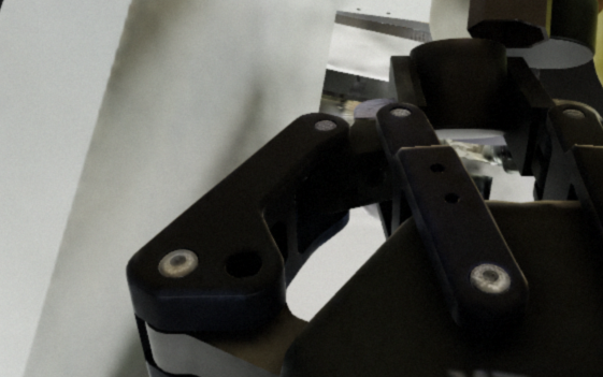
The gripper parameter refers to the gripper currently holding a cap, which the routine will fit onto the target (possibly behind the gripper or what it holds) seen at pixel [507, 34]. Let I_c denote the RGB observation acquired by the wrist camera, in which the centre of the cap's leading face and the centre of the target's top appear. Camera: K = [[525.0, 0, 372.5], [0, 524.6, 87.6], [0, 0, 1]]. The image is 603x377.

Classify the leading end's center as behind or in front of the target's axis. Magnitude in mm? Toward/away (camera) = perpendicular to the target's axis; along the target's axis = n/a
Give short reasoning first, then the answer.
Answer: Leading end at [457, 51], target at [507, 34]
Gap along the axis ≈ 5.8 mm
Pushed straight on, it lands at [459, 34]
Its miss has a component of 3.1 px away from the viewer
Scale that way ≈ 1.18 px/mm
Offset = 3.1 / 1.18 = 2.6 mm
=> behind, 2.6 mm
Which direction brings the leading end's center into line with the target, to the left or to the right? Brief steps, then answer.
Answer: Leading end at [457, 51], target at [507, 34]
Gap along the axis ≈ 5.8 mm
Pushed straight on, it lands at [459, 34]
Its miss has a component of 48.4 px to the left
Scale that way ≈ 3.24 px/mm
Offset = 48.4 / 3.24 = 14.9 mm
=> right
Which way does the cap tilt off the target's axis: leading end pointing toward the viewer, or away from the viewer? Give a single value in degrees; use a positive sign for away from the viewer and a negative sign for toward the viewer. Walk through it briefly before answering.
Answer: If it were straight, the cap would be seen about 70° from end-on
It's seen about 75° from end-on
Its rear end leans 75 - 70 = 5° away from the viewer, so its leading end points toward the viewer
=> -5
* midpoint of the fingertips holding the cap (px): [452, 84]
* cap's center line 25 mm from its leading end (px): [459, 129]
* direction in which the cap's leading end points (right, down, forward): [0.01, -0.98, 0.20]
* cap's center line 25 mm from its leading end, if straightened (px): [448, 128]
